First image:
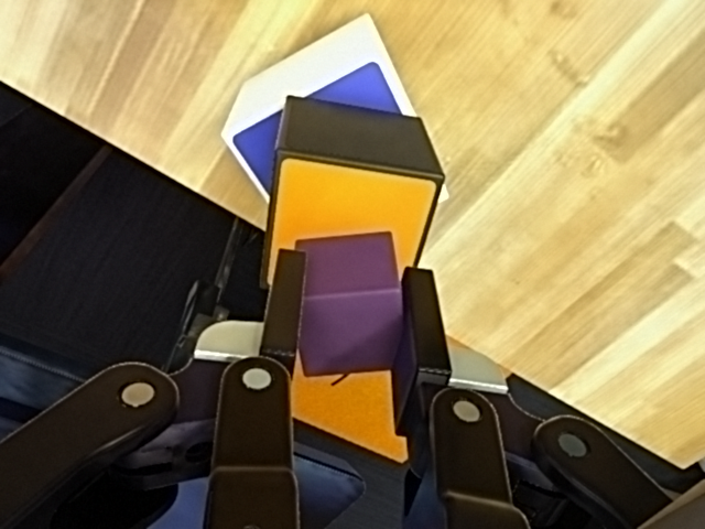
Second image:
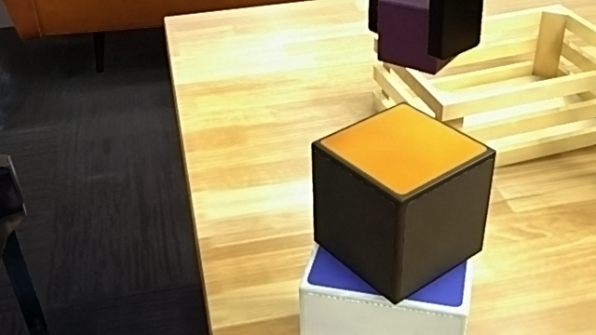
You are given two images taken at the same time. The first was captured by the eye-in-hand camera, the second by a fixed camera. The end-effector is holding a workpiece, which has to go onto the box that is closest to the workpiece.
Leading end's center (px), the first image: (348, 273)
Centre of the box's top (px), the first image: (347, 236)
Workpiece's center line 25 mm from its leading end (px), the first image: (349, 336)
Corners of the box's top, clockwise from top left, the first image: (275, 148), (447, 176), (406, 308), (259, 290)
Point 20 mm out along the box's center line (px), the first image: (349, 271)
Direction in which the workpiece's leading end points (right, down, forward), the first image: [-0.02, -0.57, 0.82]
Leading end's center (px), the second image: (420, 56)
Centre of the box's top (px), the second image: (402, 145)
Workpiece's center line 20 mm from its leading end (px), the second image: (423, 7)
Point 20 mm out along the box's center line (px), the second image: (404, 102)
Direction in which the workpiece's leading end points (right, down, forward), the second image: [0.05, 0.83, 0.56]
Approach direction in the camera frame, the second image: [0.03, 0.82, 0.57]
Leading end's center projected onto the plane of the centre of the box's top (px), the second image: (415, 133)
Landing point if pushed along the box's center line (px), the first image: (344, 208)

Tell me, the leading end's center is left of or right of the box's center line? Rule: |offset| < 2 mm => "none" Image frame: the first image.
none

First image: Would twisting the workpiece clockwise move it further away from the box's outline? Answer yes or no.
No

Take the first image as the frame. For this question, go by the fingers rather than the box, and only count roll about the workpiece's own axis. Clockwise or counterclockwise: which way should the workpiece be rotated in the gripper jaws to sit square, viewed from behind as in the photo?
Clockwise

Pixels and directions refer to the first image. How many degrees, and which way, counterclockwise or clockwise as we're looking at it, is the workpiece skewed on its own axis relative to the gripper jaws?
16 degrees counterclockwise

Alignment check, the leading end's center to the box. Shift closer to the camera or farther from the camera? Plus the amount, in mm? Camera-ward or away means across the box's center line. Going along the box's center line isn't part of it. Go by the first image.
Farther, 10.6 mm

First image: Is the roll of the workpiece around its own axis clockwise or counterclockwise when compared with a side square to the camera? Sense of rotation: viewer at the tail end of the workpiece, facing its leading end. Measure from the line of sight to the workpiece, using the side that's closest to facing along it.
Counterclockwise
